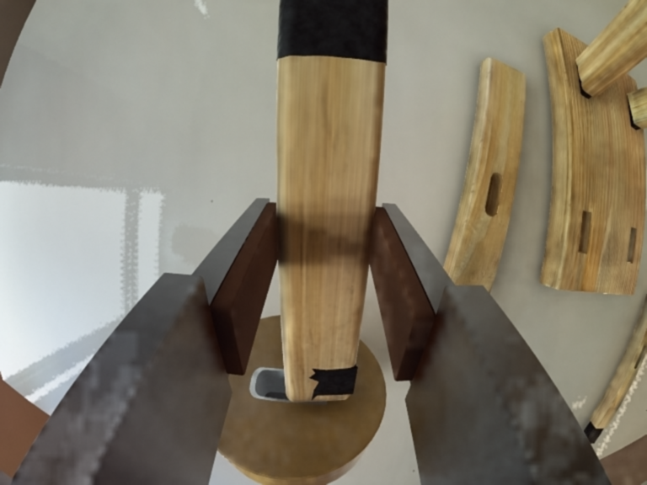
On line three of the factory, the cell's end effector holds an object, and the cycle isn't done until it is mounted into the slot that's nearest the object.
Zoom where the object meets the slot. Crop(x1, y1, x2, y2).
crop(110, 140, 450, 480)
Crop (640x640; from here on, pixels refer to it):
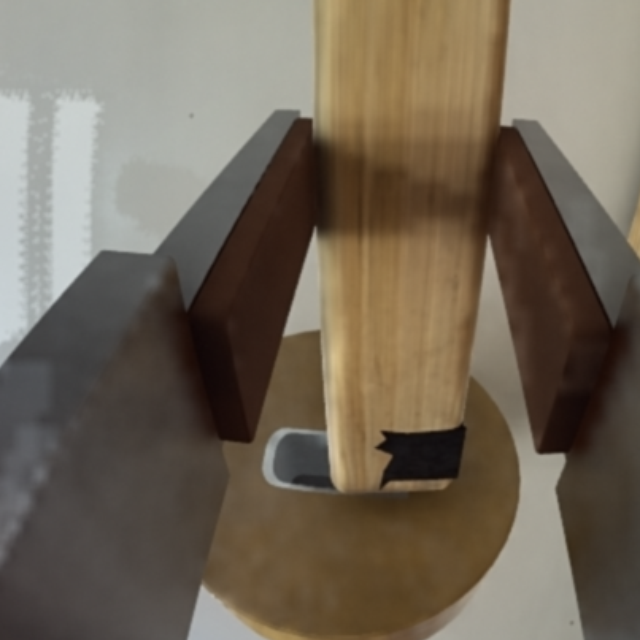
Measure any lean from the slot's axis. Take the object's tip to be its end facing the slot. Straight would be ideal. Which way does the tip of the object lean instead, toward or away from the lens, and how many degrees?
Toward the lens, 10.7°
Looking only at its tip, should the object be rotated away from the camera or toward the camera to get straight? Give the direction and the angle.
Away from the camera, 10.7°
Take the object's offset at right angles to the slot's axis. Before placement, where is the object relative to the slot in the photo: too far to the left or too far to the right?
It's too far to the right.
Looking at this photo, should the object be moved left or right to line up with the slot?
It should be moved left.
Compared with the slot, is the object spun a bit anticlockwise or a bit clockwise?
anticlockwise
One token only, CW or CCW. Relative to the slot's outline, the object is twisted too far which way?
CCW
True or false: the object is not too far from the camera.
True
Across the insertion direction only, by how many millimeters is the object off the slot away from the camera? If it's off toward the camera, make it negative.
-8 mm
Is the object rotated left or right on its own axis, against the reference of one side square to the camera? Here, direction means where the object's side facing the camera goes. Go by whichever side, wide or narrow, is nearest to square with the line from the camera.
right
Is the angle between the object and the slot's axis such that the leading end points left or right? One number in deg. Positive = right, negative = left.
-1.1
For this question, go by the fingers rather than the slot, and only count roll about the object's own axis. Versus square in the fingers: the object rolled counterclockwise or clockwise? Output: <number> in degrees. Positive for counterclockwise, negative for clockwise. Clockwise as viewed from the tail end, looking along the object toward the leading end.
5.7
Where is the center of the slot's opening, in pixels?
(336, 461)
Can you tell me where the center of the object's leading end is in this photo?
(392, 475)
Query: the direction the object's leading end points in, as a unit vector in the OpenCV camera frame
[-0.04, 0.91, 0.41]
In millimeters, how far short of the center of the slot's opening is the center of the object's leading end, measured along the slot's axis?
7 mm
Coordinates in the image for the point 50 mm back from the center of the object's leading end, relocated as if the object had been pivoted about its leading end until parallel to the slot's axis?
(398, 326)
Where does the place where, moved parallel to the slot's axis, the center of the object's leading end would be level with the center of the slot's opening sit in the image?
(391, 489)
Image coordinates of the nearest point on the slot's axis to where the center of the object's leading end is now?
(334, 446)
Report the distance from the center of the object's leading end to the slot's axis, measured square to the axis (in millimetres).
15 mm
